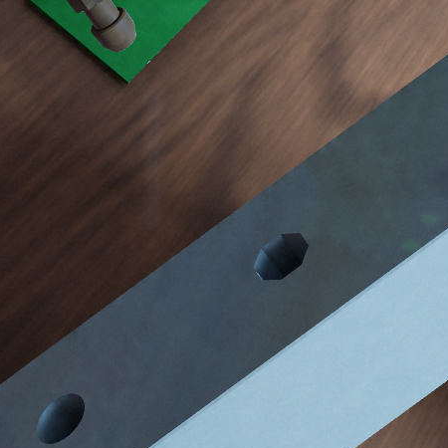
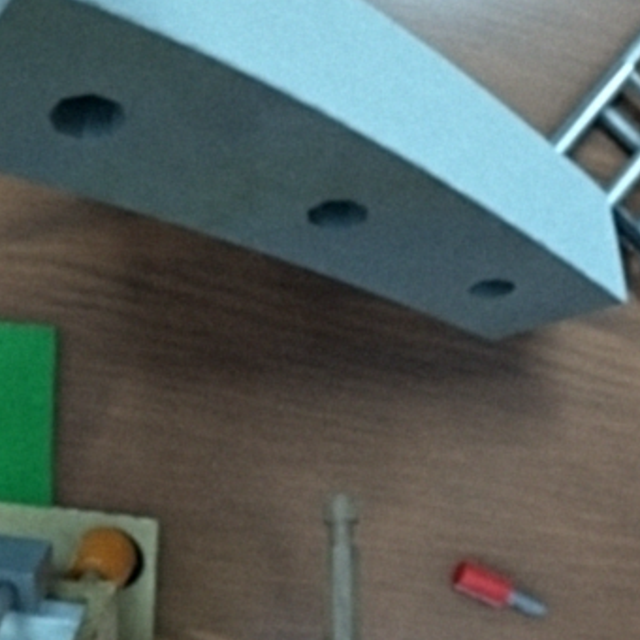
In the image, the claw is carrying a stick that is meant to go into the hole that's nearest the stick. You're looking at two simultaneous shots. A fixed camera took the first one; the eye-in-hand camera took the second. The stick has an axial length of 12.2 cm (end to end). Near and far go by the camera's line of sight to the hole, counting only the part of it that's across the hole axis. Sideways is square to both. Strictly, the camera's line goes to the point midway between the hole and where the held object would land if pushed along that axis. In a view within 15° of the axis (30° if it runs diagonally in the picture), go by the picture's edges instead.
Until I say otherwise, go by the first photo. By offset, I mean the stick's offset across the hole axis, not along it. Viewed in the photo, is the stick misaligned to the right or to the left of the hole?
Right

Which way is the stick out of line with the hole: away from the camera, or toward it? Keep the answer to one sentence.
It is out of line away from the camera.

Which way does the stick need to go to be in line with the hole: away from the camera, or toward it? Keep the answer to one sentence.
It needs to go toward the camera.

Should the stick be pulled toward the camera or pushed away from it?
pulled
